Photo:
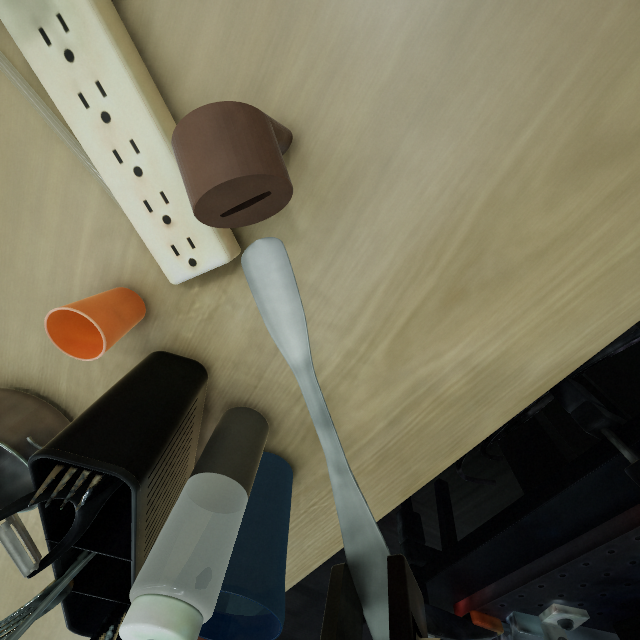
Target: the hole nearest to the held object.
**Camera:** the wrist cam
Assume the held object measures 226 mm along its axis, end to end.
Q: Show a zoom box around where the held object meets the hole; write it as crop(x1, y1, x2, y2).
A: crop(130, 140, 420, 430)
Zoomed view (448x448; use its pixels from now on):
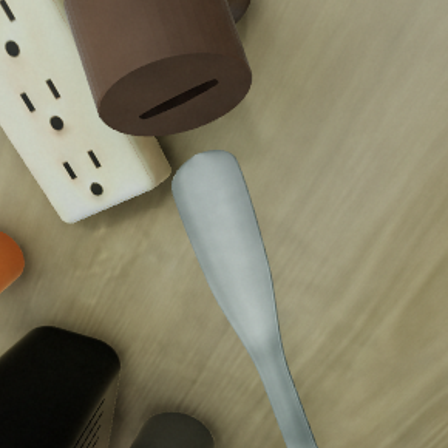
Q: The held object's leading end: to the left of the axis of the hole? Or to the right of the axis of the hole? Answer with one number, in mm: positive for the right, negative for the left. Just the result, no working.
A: 0.0
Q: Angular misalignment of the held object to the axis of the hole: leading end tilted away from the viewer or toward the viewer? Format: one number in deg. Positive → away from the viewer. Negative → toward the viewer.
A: 2
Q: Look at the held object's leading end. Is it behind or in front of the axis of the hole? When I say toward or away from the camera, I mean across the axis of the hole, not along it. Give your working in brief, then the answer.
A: Leading end at [197, 154], hole at [178, 100]
Gap along the axis ≈ 15.4 mm
Pushed straight in, it lands at [181, 106]
Its miss has a component of 6.7 px away from the viewer
Scale that way ≈ 1.64 px/mm
Offset = 6.7 / 1.64 = 4.1 mm
=> behind
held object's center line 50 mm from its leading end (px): [253, 315]
